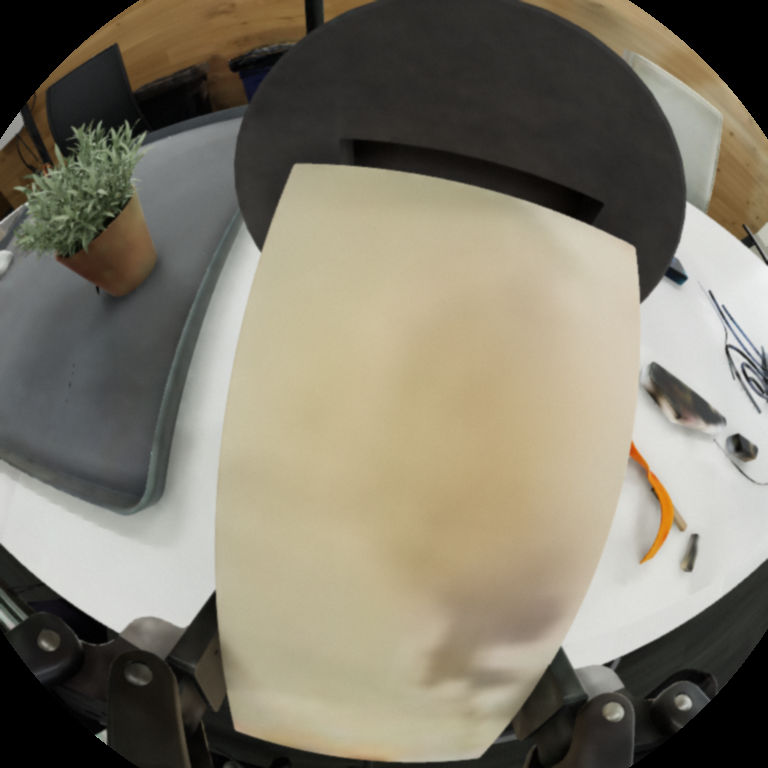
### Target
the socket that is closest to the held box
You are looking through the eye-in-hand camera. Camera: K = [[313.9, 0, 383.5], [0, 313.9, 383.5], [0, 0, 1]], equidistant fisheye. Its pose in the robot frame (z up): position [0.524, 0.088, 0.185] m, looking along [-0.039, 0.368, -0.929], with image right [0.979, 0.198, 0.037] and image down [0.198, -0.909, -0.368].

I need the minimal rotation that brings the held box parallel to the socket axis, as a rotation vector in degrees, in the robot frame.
[-19, 0, -1]

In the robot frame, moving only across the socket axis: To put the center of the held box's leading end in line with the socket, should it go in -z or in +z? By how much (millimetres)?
-z, 8 mm

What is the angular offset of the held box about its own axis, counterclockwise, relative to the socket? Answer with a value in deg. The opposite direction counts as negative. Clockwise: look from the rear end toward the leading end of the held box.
-1

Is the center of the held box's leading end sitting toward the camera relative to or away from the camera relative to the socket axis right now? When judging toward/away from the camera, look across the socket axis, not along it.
Toward

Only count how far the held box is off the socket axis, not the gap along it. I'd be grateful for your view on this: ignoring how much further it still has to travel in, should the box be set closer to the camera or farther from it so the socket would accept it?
farther

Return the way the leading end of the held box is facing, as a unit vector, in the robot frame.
[-0.02, 0.94, 0.33]

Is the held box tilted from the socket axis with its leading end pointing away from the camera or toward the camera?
Toward

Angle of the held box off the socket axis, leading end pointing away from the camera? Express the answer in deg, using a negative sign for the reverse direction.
-19

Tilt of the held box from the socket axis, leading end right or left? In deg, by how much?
Right, 1 deg

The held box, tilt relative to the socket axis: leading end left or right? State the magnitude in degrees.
Right, 1 deg

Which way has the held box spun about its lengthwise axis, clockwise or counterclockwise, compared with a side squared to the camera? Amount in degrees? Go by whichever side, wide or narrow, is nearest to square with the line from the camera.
Clockwise, 8 deg
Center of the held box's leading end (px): (451, 256)
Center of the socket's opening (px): (455, 245)
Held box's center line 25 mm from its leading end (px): (438, 350)
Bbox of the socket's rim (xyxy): [338, 138, 605, 323]
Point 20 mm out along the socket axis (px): (451, 294)
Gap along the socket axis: 14 mm
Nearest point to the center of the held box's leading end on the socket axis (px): (452, 277)
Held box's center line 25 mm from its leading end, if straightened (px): (442, 337)
